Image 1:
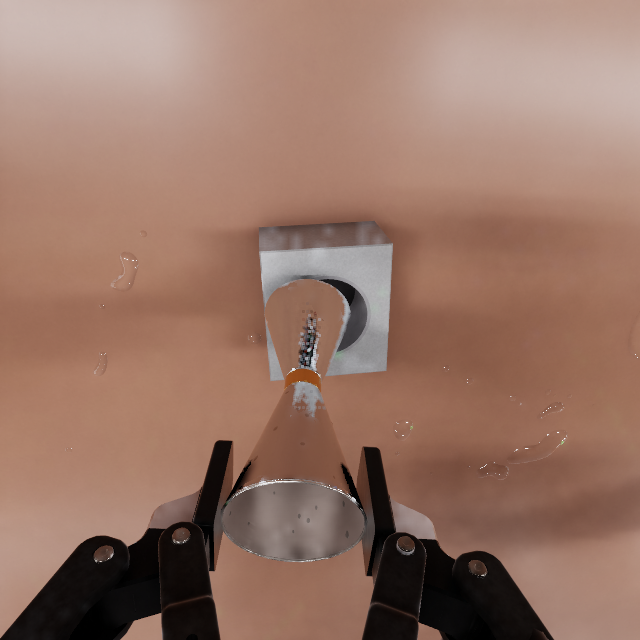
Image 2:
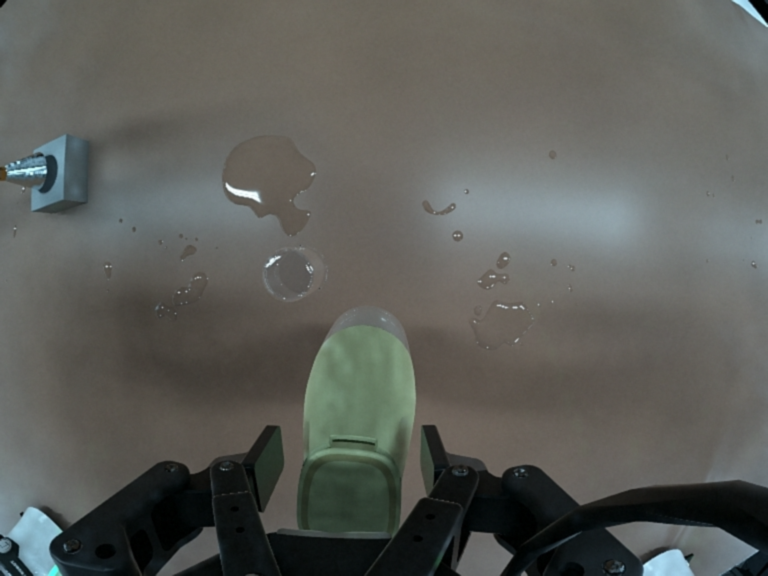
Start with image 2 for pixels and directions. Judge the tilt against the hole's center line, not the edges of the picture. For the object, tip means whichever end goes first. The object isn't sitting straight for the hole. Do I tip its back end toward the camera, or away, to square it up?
Toward
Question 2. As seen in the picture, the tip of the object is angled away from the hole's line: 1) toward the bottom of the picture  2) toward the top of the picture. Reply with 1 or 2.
2
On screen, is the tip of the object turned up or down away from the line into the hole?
up
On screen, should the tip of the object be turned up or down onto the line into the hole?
down
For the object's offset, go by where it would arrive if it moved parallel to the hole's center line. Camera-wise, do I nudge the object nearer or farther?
nearer
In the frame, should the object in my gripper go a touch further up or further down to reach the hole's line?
down
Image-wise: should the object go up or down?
Down
